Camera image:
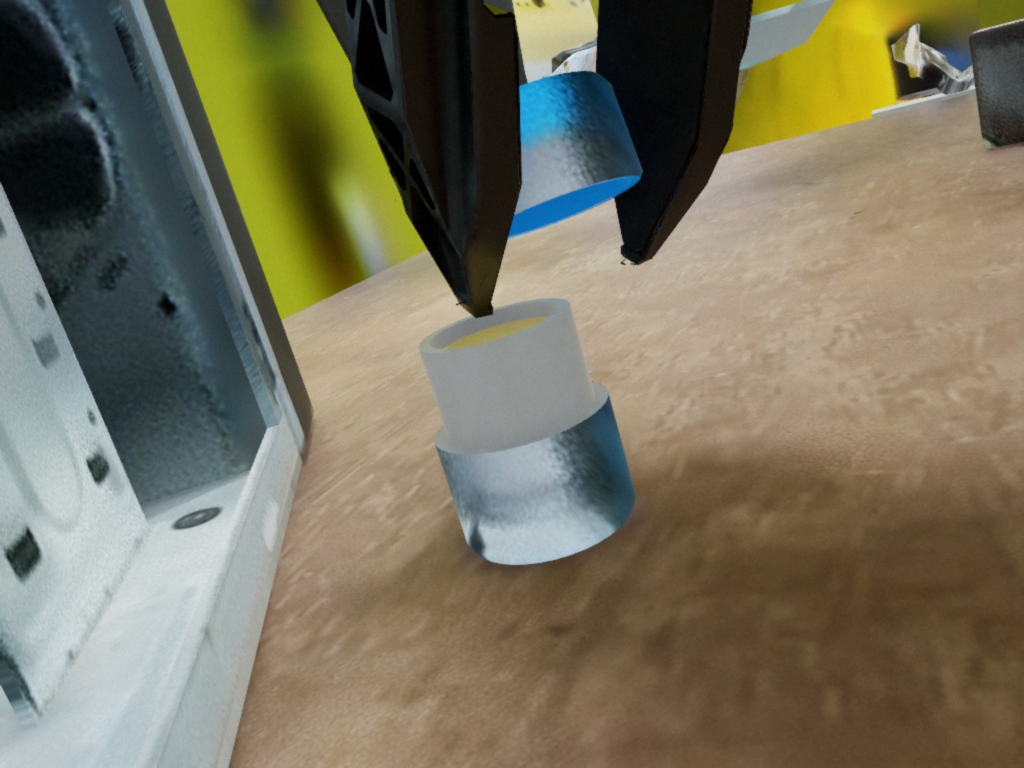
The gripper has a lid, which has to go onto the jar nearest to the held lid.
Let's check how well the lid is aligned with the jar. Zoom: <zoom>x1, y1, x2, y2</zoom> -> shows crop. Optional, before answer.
<zoom>260, 0, 760, 500</zoom>
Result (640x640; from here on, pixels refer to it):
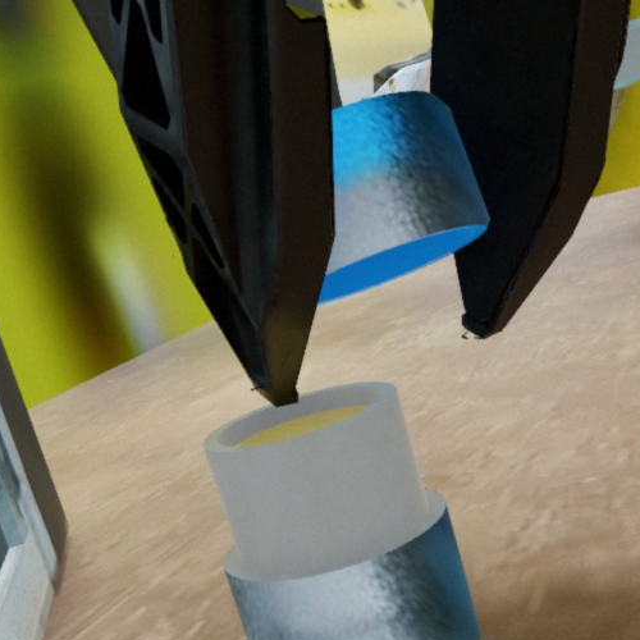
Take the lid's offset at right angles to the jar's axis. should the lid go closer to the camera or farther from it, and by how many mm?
closer to the camera, 10.2 mm
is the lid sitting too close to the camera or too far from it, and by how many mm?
too far from the camera, 10.2 mm
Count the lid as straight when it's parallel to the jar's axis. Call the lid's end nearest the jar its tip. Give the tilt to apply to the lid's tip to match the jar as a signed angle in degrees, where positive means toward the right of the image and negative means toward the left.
-4.4°
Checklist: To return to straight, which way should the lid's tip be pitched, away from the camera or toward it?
The tip should be pitched 14.6° away from the camera.
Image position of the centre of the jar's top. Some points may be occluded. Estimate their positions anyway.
x=299, y=415
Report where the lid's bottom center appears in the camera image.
x=377, y=270
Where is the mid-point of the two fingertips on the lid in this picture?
x=384, y=364
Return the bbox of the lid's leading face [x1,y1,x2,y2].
[265, 222, 492, 314]
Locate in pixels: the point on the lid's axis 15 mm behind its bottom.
x=340, y=168
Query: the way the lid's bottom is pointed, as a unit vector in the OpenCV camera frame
[0.34, 0.94, 0.02]
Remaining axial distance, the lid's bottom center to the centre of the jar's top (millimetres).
14.3 mm
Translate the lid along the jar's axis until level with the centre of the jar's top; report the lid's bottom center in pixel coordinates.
x=404, y=369
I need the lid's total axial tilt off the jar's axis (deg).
15.2°
